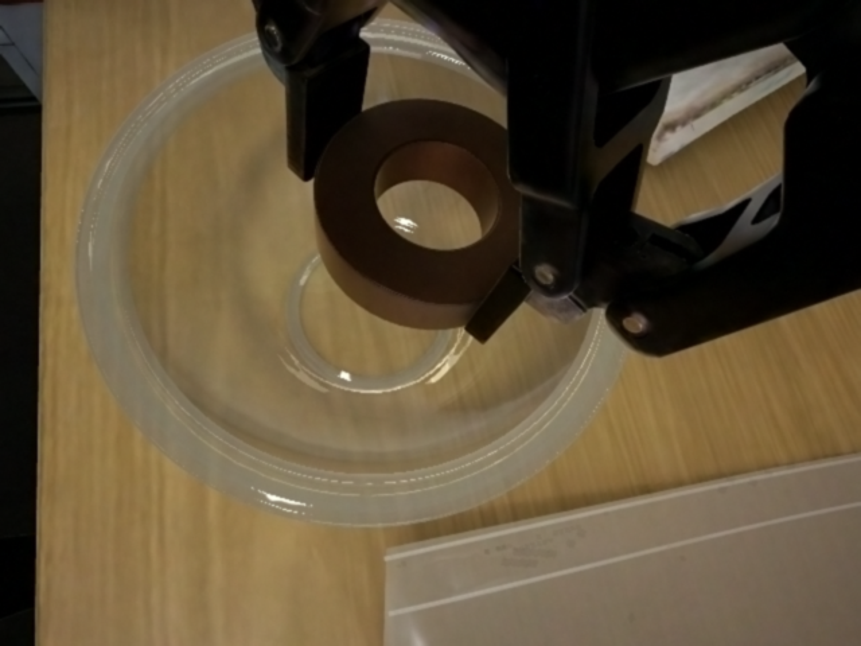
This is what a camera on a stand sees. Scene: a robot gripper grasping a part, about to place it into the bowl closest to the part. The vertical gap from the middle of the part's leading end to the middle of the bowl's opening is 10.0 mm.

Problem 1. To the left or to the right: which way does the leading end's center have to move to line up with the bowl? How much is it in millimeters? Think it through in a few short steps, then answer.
Leading end at (425, 229), bowl at (377, 227)
Gap along the axis ≈ 10.0 mm
Pushed straight in, it lands at (422, 244)
Its miss has a component of 46.9 px to the right
Scale that way ≈ 3.13 px/mm
Offset = 46.9 / 3.13 = 15.0 mm
So: Left, 15.0 mm

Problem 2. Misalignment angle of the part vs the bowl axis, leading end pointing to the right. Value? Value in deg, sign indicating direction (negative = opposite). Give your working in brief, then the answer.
Leading end at (425, 229)
10 mm back along its center line: (432, 210)
If it were straight, that would be at (430, 212)
The difference has a component of 1.8 px to the right
At about 3.51 px/mm, that's 1.8 / 3.51 = 0.5 mm
Its tail end leans asin(0.5 / 10) = 3° that way, so its leading end points to the left
So: -3

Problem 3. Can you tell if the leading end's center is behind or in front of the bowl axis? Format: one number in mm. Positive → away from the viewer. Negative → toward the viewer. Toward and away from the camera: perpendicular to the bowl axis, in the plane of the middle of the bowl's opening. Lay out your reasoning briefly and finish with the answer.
Leading end at (425, 229), bowl at (377, 227)
Gap along the axis ≈ 10.0 mm
Pushed straight in, it lands at (422, 244)
Its miss has a component of 8.9 px toward the viewer
Scale that way ≈ 2.79 px/mm
Offset = 8.9 / 2.79 = 3.2 mm
So: -3.2

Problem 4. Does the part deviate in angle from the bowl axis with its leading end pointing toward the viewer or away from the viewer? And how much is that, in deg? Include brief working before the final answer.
Leading end at (425, 229)
10 mm back along its center line: (432, 210)
If it were straight, that would be at (430, 212)
The difference has a component of 1.8 px away from the viewer
At about 3.08 px/mm, that's 1.8 / 3.08 = 0.6 mm
Its tail end leans asin(0.6 / 10) = 3° that way, so its leading end points toward the viewer
So: Toward, 3°
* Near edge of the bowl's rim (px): (333, 486)
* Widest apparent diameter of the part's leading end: 219 px
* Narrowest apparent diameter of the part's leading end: 186 px
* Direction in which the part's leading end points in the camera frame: [-0.19, 0.36, 0.91]
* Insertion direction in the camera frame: [-0.13, 0.31, 0.94]
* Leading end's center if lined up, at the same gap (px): (378, 211)
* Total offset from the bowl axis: 15.3 mm
